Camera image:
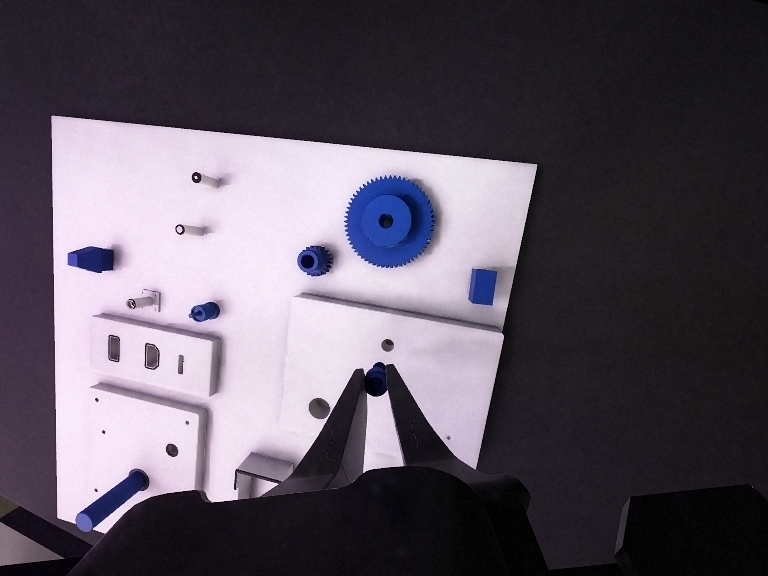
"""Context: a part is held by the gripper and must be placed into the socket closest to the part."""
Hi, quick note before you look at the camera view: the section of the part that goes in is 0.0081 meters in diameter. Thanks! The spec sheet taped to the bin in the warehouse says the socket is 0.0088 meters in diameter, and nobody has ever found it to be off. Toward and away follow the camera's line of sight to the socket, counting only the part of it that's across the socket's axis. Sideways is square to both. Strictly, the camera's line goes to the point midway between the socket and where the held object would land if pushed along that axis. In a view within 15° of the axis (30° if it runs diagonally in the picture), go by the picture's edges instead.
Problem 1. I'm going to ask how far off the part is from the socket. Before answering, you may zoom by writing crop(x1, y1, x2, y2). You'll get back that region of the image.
crop(340, 320, 440, 420)
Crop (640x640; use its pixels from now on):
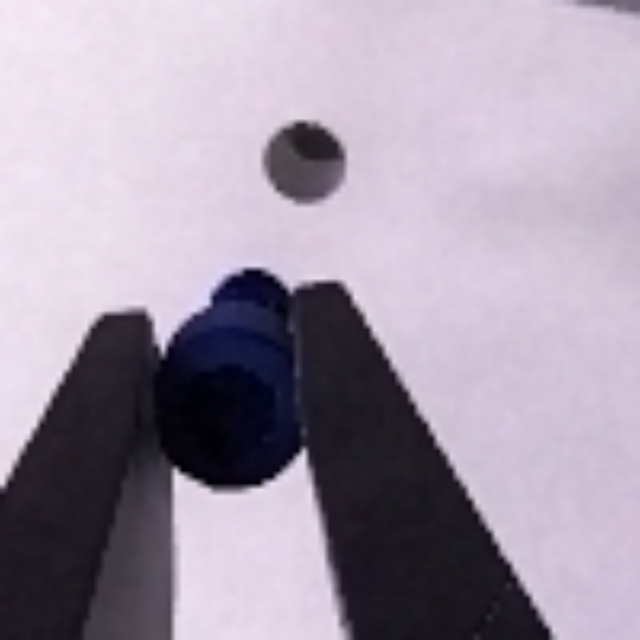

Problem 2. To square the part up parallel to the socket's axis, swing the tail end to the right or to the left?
left

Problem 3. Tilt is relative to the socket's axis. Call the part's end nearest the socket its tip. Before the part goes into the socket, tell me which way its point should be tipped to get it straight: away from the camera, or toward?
Toward

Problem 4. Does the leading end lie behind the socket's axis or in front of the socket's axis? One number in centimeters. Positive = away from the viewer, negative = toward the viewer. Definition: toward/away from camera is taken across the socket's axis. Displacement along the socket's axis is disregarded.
+0.40

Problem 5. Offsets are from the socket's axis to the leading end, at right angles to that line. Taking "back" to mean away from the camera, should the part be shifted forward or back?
forward
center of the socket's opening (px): (305,163)
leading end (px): (252,310)
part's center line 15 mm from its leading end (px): (241,358)
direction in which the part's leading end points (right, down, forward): [0.04, 0.02, 1.00]
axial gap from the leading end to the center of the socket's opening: 3.10 cm
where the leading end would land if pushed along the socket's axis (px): (298,198)
